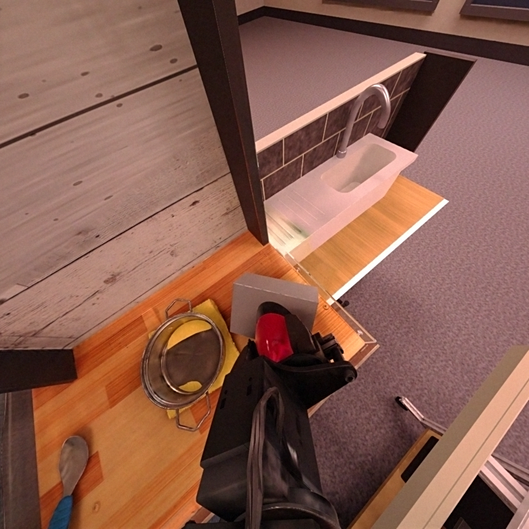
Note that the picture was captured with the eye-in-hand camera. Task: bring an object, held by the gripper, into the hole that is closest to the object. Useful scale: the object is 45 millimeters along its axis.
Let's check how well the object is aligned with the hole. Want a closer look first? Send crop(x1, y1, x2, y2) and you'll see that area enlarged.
crop(220, 290, 330, 400)
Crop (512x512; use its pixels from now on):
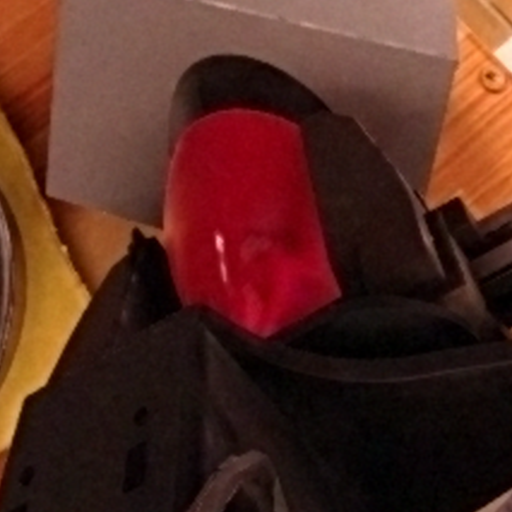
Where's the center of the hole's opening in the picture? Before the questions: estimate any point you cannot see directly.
[250, 142]
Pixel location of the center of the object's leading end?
[253, 193]
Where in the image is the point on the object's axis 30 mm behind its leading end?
[257, 298]
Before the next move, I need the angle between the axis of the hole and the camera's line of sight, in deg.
35°
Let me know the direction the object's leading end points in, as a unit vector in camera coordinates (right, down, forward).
[0.03, -0.26, 0.96]
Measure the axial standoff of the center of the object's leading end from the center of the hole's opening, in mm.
10.8 mm
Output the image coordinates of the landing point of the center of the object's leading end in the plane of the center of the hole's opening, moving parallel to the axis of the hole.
[262, 164]
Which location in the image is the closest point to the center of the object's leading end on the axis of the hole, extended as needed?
[239, 170]
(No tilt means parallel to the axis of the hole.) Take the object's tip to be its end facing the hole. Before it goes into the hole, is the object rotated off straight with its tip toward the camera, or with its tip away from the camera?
It's rotated with its tip away from the camera.
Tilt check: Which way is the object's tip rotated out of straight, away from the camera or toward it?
The tip is rotated 4° away from the camera.
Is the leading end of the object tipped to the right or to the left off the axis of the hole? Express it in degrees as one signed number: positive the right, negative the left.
-13
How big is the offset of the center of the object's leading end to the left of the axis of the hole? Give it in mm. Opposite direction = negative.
-4.4
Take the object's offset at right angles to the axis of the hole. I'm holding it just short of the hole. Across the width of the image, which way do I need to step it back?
To the left.
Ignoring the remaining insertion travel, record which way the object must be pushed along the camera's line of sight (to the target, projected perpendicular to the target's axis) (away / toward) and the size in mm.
Toward, 4.3 mm
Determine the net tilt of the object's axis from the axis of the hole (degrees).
14°
